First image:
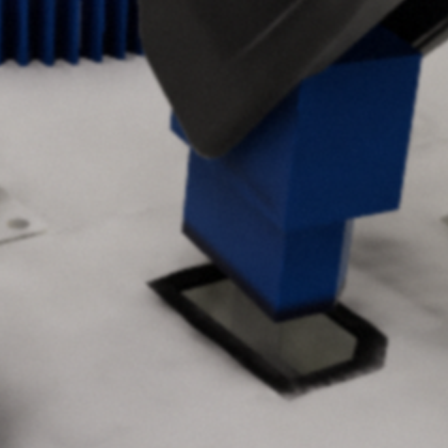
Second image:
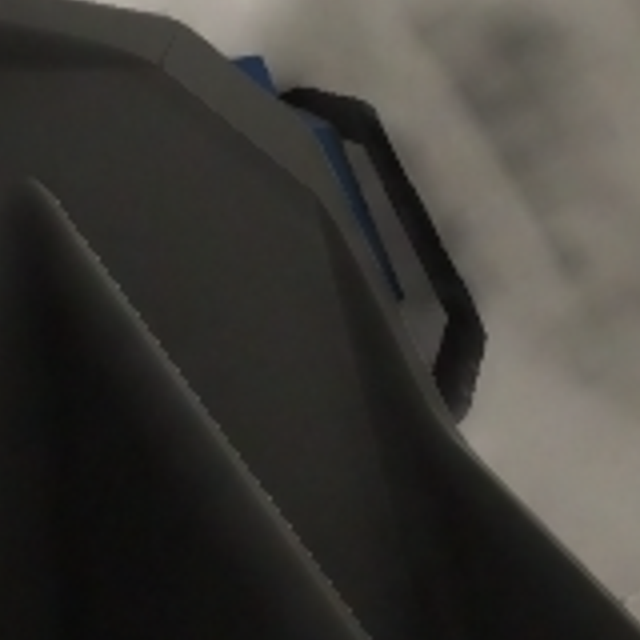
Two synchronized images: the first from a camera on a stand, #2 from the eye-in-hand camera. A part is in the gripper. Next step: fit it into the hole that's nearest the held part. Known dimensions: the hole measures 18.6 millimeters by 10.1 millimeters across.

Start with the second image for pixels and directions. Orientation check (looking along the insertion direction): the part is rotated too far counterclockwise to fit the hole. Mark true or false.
False
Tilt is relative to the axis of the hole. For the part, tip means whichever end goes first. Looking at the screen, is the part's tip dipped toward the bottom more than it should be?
No
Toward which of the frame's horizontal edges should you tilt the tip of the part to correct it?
Toward the bottom edge
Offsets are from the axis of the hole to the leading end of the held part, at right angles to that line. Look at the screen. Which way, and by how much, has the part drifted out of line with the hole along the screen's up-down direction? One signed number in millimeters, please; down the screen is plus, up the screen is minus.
-2.2 mm
